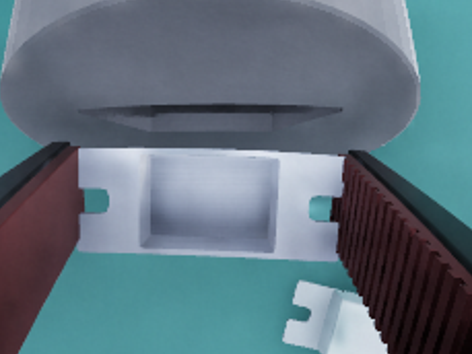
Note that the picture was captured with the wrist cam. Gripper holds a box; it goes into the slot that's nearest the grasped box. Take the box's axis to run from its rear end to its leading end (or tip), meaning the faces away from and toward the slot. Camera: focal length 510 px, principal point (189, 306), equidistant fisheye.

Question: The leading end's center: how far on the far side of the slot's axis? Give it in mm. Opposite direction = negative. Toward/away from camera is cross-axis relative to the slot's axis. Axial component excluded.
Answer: -1.8
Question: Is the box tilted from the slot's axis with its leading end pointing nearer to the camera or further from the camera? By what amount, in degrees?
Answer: 25° nearer
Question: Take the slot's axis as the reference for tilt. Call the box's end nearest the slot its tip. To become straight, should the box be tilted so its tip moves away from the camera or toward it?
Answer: It should be tilted so its tip moves away from the camera.
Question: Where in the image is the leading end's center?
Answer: (210, 147)
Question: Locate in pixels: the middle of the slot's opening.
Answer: (210, 118)
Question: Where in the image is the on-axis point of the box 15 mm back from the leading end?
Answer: (209, 209)
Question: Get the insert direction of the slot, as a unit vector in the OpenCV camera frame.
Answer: [0.01, -1.00, 0.06]
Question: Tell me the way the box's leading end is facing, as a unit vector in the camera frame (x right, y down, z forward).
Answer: [0.02, -0.93, -0.37]
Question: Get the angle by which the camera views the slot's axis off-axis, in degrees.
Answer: 65
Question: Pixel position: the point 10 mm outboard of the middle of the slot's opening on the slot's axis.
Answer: (210, 155)
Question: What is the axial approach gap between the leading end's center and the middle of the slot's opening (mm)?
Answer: 8.5
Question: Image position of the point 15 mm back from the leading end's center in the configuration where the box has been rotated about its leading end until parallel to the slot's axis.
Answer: (210, 208)
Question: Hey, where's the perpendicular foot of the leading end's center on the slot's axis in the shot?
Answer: (210, 149)
